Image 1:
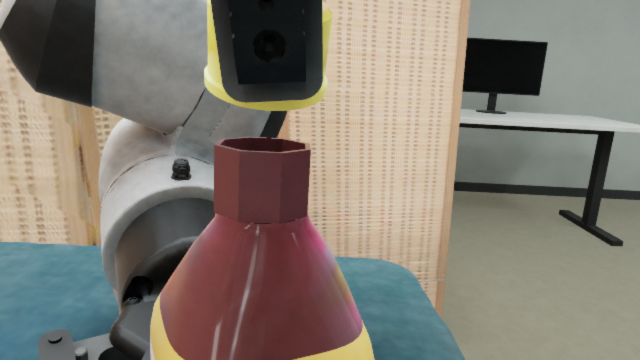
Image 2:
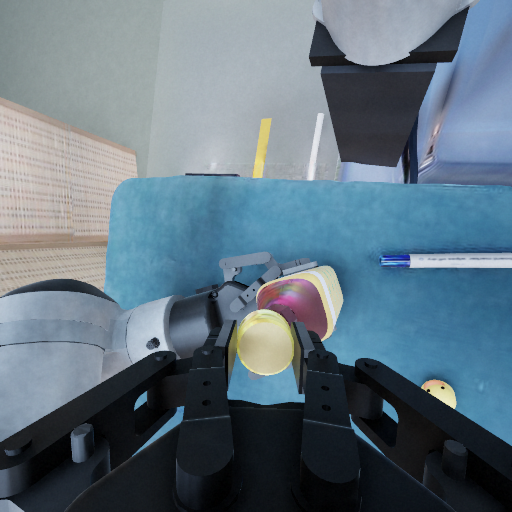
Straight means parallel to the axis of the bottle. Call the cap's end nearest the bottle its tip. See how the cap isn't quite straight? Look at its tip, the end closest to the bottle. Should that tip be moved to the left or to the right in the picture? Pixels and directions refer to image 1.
Right
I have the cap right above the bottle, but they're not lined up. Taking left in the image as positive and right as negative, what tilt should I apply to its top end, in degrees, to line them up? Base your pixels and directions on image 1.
2°
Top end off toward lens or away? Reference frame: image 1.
toward
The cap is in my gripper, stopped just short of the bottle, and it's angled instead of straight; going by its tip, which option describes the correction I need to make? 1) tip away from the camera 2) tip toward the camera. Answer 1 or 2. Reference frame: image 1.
2
